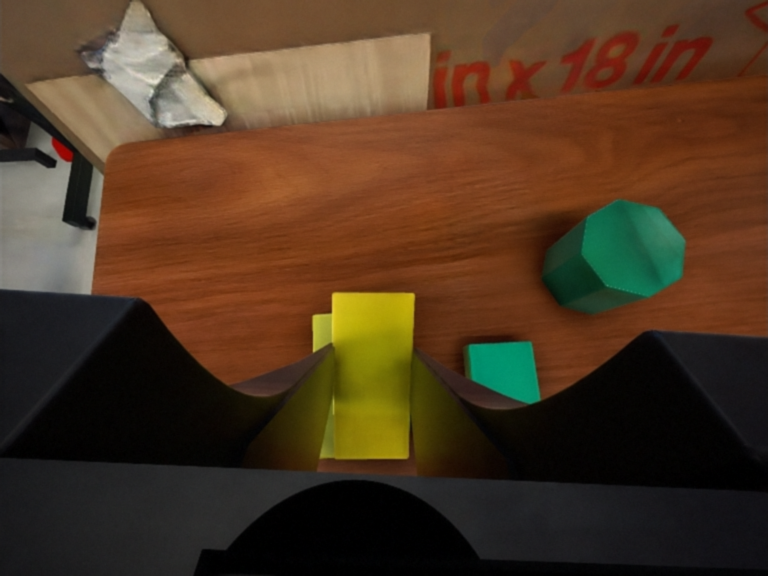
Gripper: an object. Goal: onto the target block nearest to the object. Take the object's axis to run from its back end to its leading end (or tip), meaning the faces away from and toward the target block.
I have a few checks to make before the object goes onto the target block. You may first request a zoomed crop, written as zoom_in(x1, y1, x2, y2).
zoom_in(260, 310, 520, 570)
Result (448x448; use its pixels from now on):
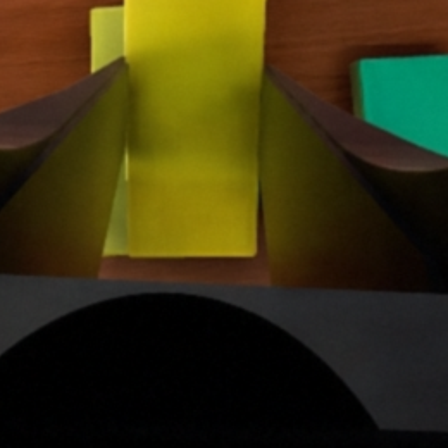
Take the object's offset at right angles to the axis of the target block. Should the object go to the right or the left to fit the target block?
It should go to the left.
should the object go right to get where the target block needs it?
no
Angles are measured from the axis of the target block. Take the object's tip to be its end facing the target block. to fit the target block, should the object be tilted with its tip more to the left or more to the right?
right
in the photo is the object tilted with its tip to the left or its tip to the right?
left
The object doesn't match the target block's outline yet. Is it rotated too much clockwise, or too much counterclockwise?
It's rotated too much clockwise.
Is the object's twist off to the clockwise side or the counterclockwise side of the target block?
clockwise
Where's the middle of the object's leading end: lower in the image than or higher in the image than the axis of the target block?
higher
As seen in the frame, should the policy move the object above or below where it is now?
Below
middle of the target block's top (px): (148, 122)
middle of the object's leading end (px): (194, 118)
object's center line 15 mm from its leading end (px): (195, 118)
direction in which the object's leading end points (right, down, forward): [-0.04, 0.25, 0.97]
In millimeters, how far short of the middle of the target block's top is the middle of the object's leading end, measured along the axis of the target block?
Unclear from nearly end-on: about 3 to 20 mm. A side view would settle it.
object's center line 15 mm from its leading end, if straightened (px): (189, 119)
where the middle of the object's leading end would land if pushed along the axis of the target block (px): (196, 117)
